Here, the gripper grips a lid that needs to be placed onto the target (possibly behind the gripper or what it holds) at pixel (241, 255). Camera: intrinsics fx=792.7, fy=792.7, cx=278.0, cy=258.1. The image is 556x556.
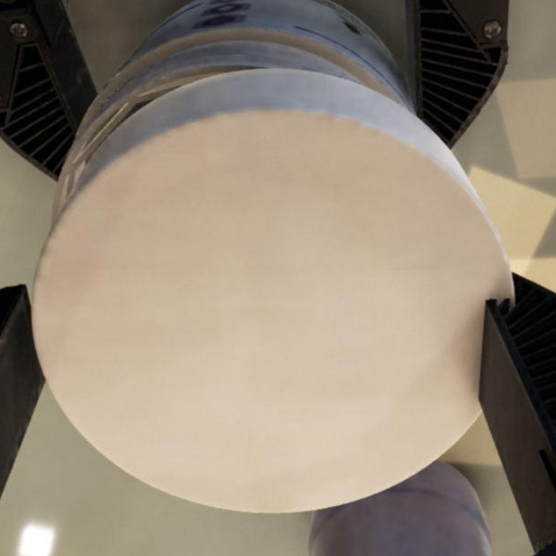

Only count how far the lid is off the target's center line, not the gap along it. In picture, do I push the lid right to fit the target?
No

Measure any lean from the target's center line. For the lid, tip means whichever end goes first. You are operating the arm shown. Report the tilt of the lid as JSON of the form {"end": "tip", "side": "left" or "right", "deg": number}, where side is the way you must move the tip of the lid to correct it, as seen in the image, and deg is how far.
{"end": "tip", "side": "right", "deg": 4}
